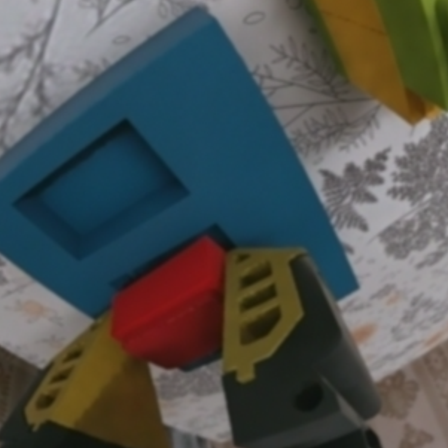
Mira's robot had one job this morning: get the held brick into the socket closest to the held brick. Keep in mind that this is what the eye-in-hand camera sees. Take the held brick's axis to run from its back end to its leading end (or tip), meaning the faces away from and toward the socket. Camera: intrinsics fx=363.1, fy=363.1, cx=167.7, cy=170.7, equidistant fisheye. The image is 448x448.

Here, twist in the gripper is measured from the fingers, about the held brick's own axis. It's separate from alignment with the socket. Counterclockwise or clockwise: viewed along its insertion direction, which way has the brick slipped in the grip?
It has slipped counterclockwise in the grip.
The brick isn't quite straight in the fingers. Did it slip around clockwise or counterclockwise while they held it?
It slipped around counterclockwise, 8 degrees.
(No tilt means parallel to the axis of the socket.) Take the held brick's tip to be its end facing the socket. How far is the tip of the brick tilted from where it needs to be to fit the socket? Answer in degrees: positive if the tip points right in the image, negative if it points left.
+4°
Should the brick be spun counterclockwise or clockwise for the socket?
Clockwise
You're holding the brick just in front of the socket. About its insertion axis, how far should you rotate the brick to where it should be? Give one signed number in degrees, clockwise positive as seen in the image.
+8°
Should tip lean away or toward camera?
toward
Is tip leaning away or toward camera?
away
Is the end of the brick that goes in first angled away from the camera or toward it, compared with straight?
away
